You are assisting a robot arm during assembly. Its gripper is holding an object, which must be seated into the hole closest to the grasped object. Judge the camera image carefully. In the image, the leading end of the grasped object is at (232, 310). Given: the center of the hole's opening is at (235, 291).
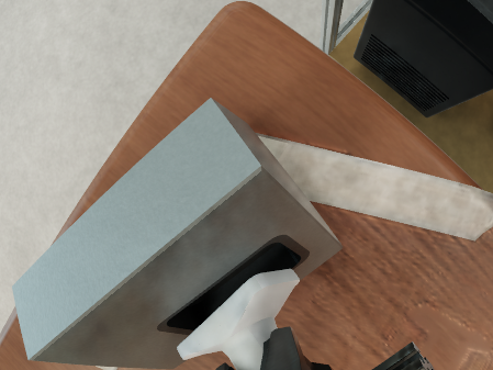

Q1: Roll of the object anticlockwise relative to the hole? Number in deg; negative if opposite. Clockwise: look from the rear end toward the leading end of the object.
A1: 17
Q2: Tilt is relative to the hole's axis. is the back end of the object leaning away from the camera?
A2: yes
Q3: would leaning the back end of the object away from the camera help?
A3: no
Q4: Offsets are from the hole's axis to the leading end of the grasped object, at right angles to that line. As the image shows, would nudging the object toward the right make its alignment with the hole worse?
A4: No
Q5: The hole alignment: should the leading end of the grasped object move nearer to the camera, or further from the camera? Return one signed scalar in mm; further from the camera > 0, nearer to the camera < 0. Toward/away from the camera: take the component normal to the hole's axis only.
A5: -0.5
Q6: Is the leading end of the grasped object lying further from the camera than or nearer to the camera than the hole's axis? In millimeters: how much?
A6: 0.5 mm further
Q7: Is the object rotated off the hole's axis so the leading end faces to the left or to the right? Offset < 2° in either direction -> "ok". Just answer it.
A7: Left
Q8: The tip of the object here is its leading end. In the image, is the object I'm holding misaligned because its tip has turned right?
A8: No
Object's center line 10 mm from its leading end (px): (247, 333)
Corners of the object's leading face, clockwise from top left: (171, 350), (253, 272), (296, 266), (217, 337)
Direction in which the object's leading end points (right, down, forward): [-0.51, -0.74, 0.44]
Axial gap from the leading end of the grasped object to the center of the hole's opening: 5.6 mm
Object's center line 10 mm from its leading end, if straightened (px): (245, 333)
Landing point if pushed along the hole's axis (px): (225, 297)
